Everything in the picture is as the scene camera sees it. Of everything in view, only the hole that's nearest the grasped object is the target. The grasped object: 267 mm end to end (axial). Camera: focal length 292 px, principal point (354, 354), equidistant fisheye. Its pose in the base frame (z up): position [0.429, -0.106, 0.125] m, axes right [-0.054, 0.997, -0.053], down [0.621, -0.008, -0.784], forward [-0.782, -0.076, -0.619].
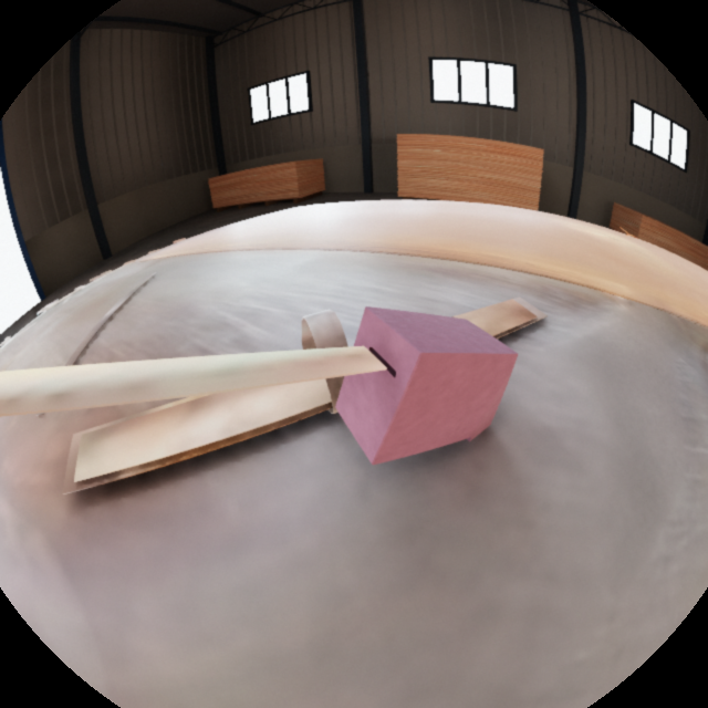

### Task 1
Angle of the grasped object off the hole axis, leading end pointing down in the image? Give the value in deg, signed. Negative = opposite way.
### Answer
-5
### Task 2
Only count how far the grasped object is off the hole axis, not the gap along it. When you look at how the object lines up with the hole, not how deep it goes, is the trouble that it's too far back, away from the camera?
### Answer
No
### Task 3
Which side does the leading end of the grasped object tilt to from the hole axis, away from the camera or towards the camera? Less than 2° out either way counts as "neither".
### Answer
towards
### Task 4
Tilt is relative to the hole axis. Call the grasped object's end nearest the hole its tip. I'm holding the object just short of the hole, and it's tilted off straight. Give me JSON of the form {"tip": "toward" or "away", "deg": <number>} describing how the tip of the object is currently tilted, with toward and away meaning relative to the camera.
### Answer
{"tip": "toward", "deg": 3}
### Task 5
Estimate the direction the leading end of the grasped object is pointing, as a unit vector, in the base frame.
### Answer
[-0.47, 0.84, -0.28]
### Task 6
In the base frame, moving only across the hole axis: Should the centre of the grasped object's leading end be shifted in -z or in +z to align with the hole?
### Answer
-z
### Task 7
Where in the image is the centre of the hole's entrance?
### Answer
(382, 360)
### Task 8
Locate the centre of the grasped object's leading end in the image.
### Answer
(375, 357)
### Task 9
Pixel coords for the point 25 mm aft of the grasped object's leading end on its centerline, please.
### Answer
(285, 365)
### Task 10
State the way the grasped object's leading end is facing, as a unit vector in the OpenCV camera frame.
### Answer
[0.88, -0.08, 0.47]
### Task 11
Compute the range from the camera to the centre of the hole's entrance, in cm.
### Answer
8.3 cm
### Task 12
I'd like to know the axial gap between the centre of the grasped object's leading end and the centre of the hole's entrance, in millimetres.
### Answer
3
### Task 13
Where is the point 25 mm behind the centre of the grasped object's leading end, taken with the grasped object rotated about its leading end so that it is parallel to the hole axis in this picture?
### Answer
(286, 357)
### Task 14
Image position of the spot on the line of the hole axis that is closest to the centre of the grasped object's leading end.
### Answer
(372, 360)
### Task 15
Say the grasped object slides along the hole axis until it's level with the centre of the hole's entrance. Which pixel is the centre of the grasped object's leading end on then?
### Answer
(385, 357)
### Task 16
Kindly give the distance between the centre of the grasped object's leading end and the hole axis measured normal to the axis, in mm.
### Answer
2
